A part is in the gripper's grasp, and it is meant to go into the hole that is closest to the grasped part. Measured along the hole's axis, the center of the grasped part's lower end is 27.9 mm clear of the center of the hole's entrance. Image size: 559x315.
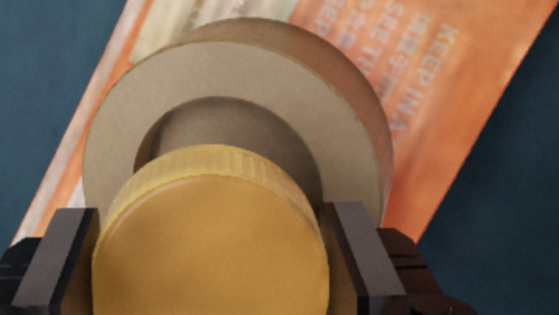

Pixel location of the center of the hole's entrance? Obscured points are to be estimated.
(225, 191)
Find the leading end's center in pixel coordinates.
(210, 250)
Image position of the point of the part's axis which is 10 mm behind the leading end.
(210, 272)
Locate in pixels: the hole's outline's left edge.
(132, 182)
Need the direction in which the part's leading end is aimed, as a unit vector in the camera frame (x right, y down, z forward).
[-0.01, -0.13, 0.99]
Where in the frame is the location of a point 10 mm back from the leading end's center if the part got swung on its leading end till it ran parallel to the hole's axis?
(194, 275)
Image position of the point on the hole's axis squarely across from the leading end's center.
(184, 246)
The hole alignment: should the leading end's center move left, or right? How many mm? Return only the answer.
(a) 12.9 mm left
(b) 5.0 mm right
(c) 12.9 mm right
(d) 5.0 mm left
d
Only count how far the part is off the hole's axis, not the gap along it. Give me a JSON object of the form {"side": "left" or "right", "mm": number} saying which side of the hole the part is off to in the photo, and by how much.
{"side": "right", "mm": 5.0}
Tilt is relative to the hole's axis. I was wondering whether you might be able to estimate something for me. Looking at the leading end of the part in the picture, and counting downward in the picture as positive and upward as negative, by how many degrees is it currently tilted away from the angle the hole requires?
+4°
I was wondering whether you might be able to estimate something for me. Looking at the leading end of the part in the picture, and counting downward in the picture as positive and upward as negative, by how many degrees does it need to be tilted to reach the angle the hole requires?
-4°
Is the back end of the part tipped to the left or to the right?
right
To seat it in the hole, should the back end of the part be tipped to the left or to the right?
left
